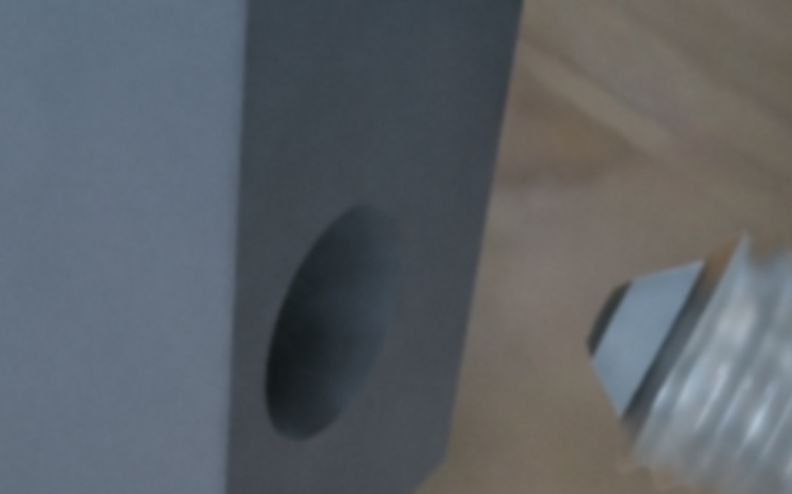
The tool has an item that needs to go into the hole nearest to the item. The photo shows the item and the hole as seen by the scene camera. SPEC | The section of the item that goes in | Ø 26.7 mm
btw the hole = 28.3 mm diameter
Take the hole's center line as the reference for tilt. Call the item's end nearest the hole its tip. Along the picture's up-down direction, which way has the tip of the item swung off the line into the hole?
Upward
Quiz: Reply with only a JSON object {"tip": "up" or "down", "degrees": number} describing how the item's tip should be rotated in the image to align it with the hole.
{"tip": "down", "degrees": 6}
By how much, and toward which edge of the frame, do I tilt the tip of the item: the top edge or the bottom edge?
6° toward the bottom edge
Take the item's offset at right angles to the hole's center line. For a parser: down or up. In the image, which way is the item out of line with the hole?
up
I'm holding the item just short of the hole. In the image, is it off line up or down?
up
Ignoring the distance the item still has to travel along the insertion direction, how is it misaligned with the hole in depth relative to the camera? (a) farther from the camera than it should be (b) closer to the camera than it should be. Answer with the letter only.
a
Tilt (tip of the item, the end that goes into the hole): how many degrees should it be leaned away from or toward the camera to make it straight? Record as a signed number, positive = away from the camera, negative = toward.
11°
